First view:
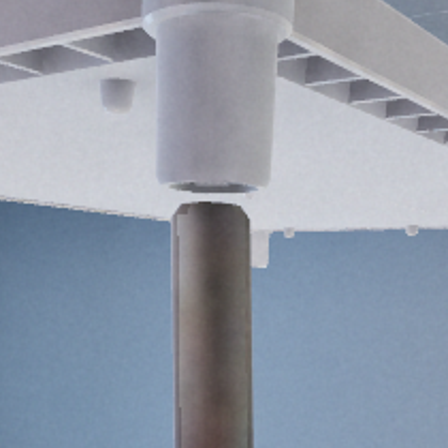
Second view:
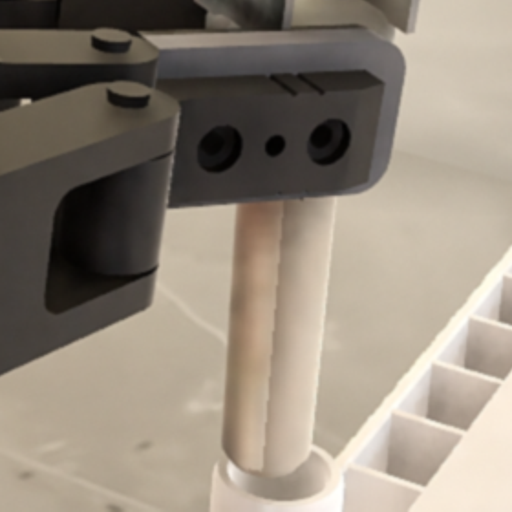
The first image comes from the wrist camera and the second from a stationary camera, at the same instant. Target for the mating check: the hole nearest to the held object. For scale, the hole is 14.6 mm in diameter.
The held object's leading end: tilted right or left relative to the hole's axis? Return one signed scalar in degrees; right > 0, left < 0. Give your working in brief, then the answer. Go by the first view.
Leading end at (210, 204)
30 mm back along its center line: (207, 377)
If it were straight, that would be at (206, 377)
The difference has a component of 1.2 px right
At about 5.62 px/mm, that's 1.2 / 5.62 = 0.2 mm
Its tail end leans asin(0.2 / 30) = 0° that way
So: 0
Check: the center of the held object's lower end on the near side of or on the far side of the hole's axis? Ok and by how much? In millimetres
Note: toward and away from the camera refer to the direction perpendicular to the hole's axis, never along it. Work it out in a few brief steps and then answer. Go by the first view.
The first view: leading end at (210, 204), hole at (213, 188)
The second view: leading end at (263, 459), hole at (279, 470)
Let g be the gap along the axis, d the offset away from the first view's camera, and s the offset to the right in the first view
s ≈ -0.4 mm
In the first view it looks 2.7 mm out along the axis: 0.99 g + 0.11 d = 2.7
In the second view it looks -2.6 mm across the axis (right is positive): 0.86 d - 0.51 s = -2.6
Solving: g = 3.1 mm, d = -3.3 mm
So: 3.3 mm to the near side
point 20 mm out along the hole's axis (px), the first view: (210, 303)
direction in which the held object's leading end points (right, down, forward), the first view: [0.02, -0.99, -0.15]
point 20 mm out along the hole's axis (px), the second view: (289, 358)
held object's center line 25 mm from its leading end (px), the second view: (275, 316)
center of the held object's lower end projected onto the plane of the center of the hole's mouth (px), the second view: (261, 476)
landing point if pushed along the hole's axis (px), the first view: (211, 185)
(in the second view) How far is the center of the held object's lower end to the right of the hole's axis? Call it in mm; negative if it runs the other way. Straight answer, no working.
-2.6
